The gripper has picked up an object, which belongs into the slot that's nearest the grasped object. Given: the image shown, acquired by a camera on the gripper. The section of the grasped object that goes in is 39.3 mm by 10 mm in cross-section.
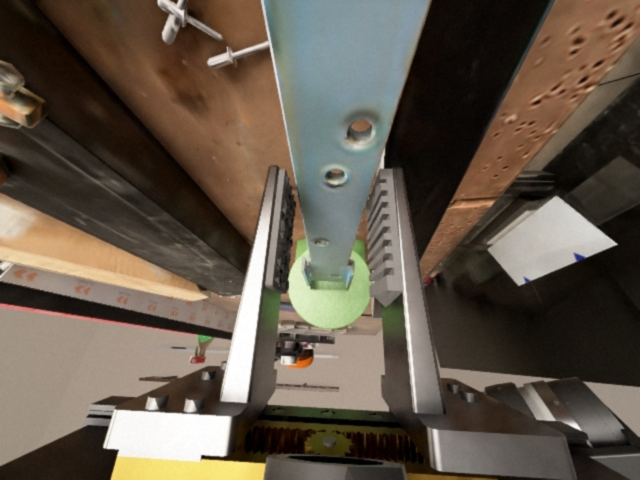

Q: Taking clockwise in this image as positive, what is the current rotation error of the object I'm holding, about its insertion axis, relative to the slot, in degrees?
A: +2.9°

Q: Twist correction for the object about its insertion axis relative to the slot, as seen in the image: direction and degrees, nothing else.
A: counterclockwise 2.9°

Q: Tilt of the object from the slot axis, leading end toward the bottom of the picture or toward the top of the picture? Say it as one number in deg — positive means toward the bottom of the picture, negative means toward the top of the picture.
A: +10.7

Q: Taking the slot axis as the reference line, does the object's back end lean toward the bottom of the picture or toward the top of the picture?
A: Up

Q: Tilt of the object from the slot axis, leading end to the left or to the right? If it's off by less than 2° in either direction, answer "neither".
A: neither

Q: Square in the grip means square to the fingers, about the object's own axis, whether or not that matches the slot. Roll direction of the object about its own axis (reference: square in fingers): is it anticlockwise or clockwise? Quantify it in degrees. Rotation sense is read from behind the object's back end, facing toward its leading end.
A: Clockwise, 2.1°

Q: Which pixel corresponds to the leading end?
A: [328, 282]

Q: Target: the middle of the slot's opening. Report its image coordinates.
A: [329, 283]

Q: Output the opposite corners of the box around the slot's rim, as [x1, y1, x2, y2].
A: [310, 277, 349, 290]

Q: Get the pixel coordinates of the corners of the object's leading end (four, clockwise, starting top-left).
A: [308, 276], [349, 278], [349, 289], [307, 286]

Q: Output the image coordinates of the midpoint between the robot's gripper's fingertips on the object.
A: [333, 188]

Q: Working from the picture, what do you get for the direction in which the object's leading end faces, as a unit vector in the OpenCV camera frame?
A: [0.03, 0.41, 0.91]

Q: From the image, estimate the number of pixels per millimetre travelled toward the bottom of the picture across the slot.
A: 0.9

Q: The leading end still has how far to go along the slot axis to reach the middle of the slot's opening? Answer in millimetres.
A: Hard to tell when looking along the axis: about 26 to 51 mm. A side view would settle it.

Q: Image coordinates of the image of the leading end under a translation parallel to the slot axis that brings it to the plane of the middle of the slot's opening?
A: [329, 283]

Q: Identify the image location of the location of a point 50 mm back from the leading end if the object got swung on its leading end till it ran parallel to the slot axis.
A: [327, 280]
